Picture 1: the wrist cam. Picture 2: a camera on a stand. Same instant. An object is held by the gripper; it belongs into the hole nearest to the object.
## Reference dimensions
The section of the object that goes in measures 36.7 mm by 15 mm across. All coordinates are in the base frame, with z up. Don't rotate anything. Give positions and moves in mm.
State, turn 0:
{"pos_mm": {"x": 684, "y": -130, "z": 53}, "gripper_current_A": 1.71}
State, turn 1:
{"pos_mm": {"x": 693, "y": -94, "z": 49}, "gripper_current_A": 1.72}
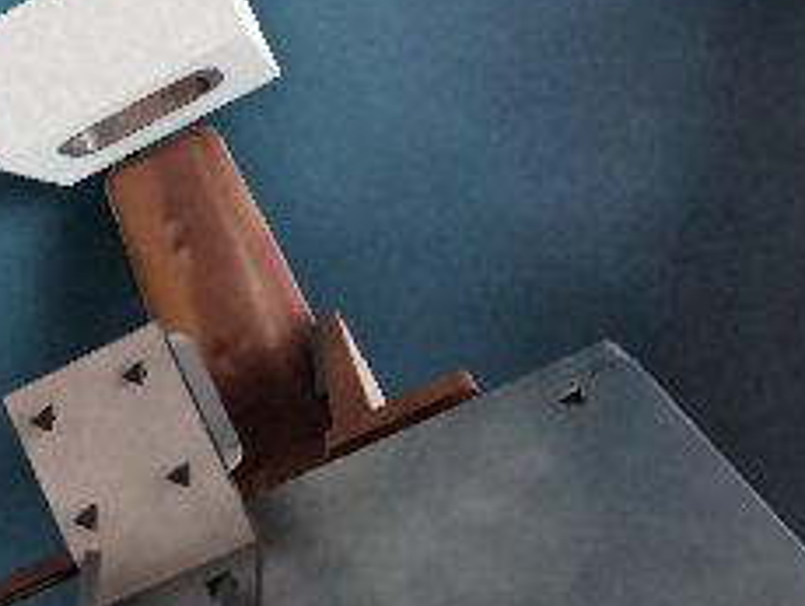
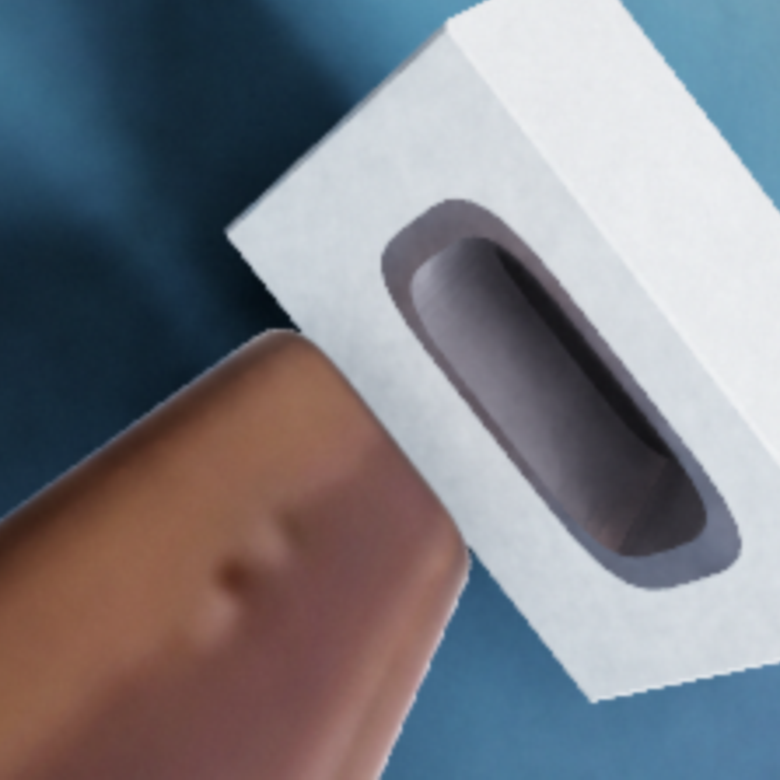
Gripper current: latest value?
1.72 A
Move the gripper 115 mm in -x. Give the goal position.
{"x": 578, "y": -94, "z": 49}
